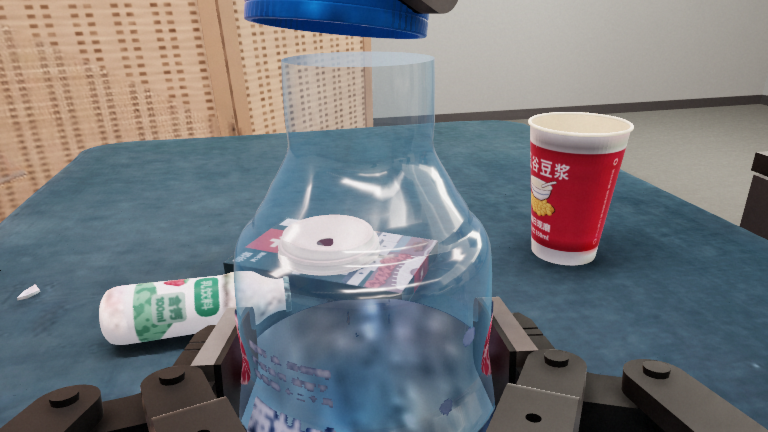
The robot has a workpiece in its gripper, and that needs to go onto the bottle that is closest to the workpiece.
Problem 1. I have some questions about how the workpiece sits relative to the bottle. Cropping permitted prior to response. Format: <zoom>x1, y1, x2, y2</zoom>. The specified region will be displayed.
<zoom>200, 0, 520, 320</zoom>
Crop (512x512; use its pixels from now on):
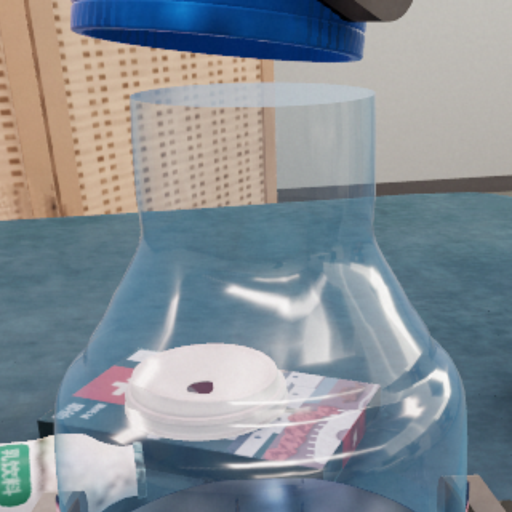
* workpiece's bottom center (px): (219, 47)
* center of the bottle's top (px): (253, 92)
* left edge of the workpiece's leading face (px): (72, 32)
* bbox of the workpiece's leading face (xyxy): [71, 27, 362, 62]
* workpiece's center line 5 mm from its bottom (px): (221, 9)
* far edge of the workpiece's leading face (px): (220, 55)
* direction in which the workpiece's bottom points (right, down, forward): [-0.09, 0.96, 0.26]
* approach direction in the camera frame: [0.02, 0.92, 0.39]
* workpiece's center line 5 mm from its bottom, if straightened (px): (217, 9)
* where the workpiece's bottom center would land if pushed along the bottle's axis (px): (221, 88)

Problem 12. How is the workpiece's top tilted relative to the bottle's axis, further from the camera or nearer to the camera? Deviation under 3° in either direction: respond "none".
further

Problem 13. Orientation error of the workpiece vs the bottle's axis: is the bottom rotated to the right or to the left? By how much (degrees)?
6.4° left

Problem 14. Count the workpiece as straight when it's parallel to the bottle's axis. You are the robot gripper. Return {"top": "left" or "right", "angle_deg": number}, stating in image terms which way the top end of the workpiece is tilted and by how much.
{"top": "right", "angle_deg": 6.4}

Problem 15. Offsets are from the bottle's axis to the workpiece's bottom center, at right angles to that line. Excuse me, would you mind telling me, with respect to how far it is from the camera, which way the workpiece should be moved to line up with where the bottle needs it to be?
Nearer the camera
